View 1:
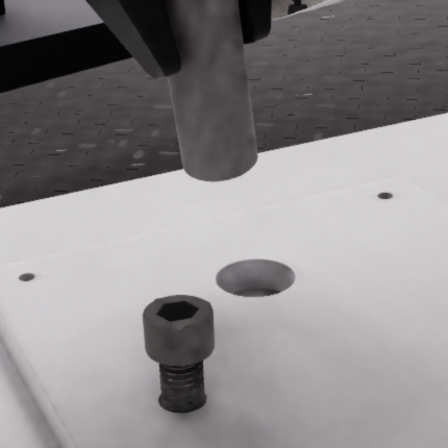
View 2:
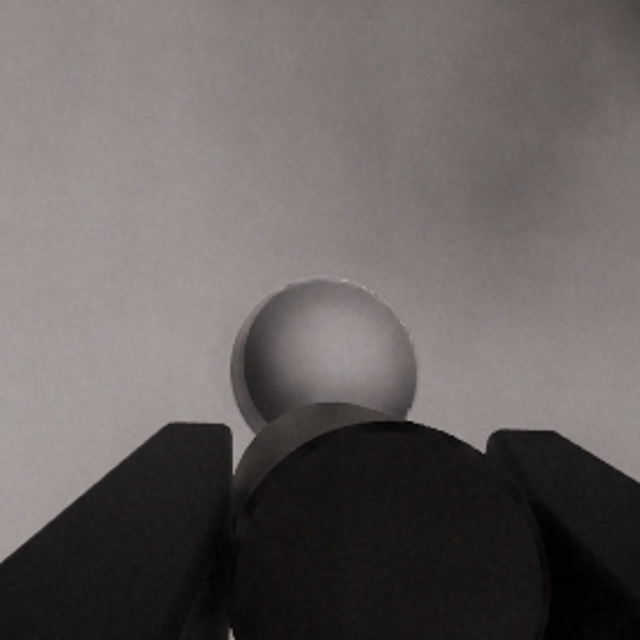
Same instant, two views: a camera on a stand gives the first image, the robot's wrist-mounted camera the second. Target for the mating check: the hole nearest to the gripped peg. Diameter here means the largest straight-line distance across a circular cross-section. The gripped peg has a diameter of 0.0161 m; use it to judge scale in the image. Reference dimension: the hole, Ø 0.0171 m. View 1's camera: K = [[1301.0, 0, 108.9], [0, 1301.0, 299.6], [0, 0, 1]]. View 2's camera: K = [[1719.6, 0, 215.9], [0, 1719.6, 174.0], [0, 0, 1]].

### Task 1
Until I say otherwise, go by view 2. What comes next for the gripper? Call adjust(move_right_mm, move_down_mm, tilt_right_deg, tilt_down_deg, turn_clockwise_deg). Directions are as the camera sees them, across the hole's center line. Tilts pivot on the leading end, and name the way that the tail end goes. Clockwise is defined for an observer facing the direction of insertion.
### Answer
adjust(-3.4, -7.7, -9, 6, 0)
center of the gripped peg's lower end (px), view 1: (220, 162)
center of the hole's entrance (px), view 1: (255, 277)
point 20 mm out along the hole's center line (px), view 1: (252, 193)
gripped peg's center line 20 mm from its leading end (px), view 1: (208, 79)
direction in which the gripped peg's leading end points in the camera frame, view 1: [0.18, 0.77, 0.61]
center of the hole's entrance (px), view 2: (323, 371)
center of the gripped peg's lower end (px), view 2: (332, 506)
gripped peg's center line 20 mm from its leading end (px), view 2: (349, 530)
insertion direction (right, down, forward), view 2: [0.17, 0.01, 0.99]
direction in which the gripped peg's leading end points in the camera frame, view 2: [0.01, 0.11, 0.99]
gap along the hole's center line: 25.3 mm
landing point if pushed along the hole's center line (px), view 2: (360, 456)
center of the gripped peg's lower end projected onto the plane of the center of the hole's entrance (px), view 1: (224, 267)
